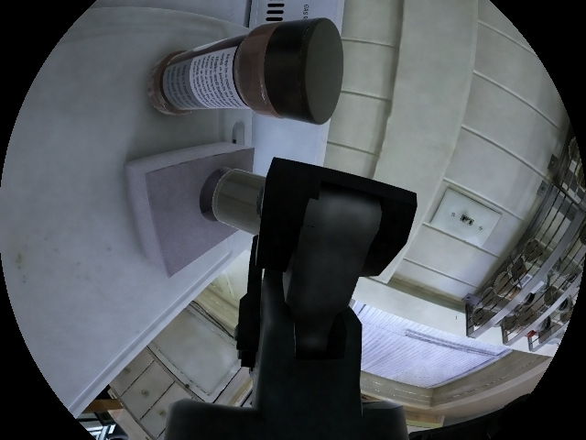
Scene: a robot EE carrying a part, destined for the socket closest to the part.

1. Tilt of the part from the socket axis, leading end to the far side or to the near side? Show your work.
If it were straight, the part would be seen about 51° from end-on
It's seen about 60° from end-on
Its back end leans 60 - 51 = 9° to the far side, so its leading end points to the near side
So: Near side
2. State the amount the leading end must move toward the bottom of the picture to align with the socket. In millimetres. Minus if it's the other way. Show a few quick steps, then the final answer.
Leading end at (226, 194), socket at (220, 194)
Gap along the axis ≈ 3.6 mm
Pushed straight in, it lands at (223, 193)
Its miss has a component of 2.5 px toward the top of the picture
Scale that way ≈ 1.27 px/mm
Offset = 2.5 / 1.27 = 2.0 mm
So: 2.0
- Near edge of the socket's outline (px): (201, 188)
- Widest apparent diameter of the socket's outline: 56 px
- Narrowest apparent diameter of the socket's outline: 36 px
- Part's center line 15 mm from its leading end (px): (242, 199)
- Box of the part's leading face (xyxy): [210, 169, 239, 218]
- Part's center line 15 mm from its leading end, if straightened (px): (240, 199)
